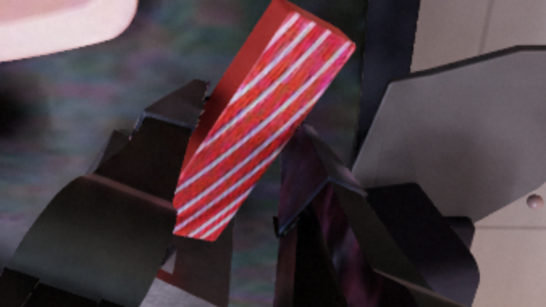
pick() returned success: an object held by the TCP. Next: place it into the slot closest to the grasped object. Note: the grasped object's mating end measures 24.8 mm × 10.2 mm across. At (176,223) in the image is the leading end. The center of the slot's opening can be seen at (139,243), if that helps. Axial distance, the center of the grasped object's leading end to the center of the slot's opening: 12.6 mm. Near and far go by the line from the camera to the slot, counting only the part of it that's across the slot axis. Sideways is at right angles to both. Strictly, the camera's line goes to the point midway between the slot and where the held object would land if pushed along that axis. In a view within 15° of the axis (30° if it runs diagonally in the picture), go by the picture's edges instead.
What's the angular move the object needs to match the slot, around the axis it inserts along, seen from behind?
22 degrees clockwise

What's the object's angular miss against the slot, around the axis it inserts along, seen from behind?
22 degrees counterclockwise

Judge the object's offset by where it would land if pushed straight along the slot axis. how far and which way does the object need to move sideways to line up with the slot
5.3 mm left

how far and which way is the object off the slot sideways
5.3 mm right

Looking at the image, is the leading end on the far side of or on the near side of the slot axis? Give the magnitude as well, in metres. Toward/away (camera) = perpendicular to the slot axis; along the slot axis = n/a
0.0030 m to the far side

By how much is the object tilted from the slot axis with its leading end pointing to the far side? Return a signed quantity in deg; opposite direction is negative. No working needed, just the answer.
-8

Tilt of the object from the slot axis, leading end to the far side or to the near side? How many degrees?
8° to the near side

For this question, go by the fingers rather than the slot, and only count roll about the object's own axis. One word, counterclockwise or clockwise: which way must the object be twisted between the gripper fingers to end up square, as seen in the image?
clockwise

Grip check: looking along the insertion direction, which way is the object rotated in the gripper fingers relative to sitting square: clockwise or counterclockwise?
Counterclockwise

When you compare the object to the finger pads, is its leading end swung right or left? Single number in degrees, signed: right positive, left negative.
-6
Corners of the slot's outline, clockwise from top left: (106,213), (177,247), (172,274), (97,238)
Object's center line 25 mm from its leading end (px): (219,161)
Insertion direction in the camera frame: [-0.54, 0.73, 0.43]
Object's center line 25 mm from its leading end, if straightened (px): (220,169)
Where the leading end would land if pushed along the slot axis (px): (156,248)
